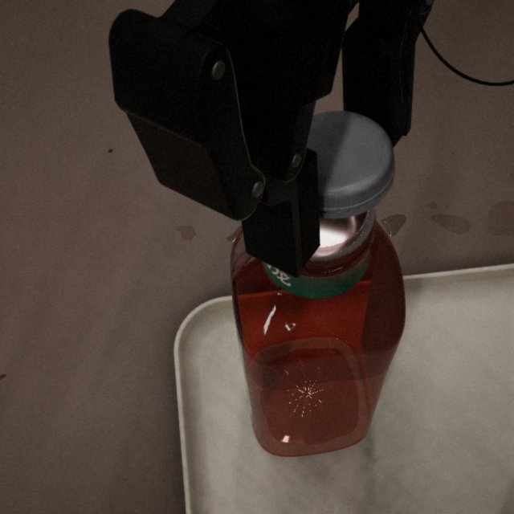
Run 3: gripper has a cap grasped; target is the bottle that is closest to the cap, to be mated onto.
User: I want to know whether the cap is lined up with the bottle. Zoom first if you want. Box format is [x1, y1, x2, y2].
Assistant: [240, 70, 460, 290]
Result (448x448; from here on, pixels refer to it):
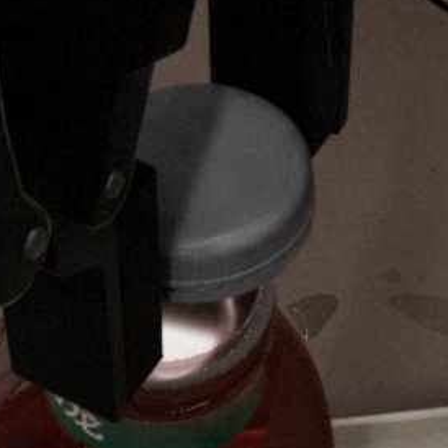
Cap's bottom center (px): (194, 210)
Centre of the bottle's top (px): (160, 240)
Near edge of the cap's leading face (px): (186, 304)
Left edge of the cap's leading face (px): (76, 210)
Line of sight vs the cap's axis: 41°
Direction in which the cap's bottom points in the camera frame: [0.11, 0.59, 0.80]
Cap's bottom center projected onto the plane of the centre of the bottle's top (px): (192, 230)

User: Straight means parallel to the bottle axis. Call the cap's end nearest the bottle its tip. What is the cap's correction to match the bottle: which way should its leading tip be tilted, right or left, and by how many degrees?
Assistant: Left, 5 degrees

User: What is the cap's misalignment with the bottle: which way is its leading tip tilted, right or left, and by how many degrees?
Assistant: Right, 5 degrees

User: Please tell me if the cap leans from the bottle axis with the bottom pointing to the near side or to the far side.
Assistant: Near side

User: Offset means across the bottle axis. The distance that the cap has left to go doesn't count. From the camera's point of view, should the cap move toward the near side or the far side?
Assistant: Toward the near side.
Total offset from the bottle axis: 5.8 mm
